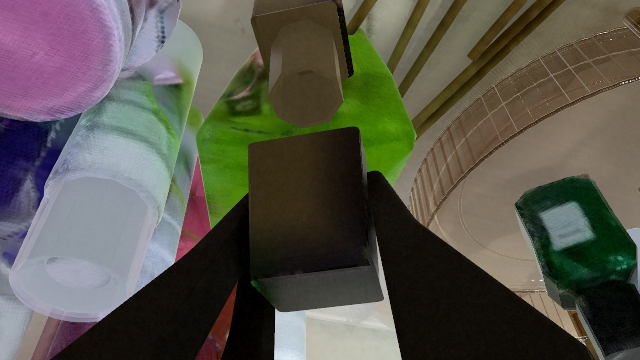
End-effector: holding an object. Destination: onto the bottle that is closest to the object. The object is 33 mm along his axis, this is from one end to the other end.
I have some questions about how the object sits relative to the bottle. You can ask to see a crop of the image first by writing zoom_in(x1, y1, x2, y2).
zoom_in(140, 0, 490, 350)
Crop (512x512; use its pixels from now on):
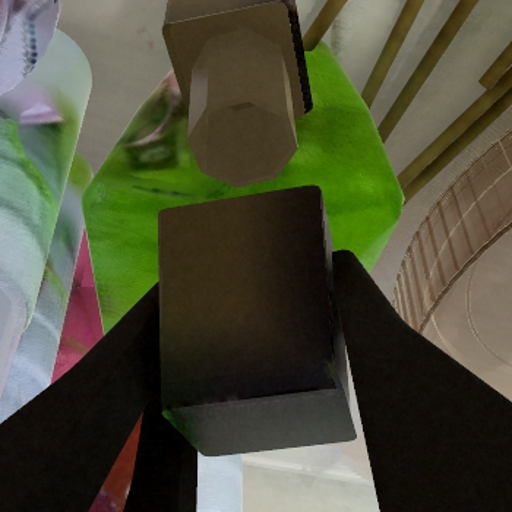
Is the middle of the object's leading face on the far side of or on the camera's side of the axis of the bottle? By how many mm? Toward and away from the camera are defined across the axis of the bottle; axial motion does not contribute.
far side, 0.3 mm
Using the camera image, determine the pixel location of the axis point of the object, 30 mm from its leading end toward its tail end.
[264, 405]
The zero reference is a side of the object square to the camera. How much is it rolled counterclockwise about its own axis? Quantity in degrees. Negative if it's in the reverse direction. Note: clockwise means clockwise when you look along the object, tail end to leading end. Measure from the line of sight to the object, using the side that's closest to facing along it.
9.8
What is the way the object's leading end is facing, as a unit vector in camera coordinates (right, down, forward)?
[-0.06, -0.86, 0.51]
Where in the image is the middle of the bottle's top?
[243, 144]
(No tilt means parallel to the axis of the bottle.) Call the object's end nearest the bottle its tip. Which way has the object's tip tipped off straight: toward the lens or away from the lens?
Toward the lens, by 15.1°.
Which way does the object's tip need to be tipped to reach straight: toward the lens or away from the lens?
Away from the lens, by 15.1°.
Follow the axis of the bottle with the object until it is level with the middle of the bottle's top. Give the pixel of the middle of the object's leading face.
[250, 144]
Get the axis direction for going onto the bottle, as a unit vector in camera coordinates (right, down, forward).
[-0.04, -0.69, 0.72]
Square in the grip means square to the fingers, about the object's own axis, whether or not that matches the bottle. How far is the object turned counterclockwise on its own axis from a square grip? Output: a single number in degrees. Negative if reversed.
-0.4
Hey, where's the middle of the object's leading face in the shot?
[255, 246]
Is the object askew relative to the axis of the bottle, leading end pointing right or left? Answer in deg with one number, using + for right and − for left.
-0.9
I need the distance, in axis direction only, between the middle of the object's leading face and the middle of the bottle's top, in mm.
31.9 mm
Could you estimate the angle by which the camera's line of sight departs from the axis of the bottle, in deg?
34.4°
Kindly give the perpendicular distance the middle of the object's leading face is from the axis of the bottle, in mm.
1.6 mm
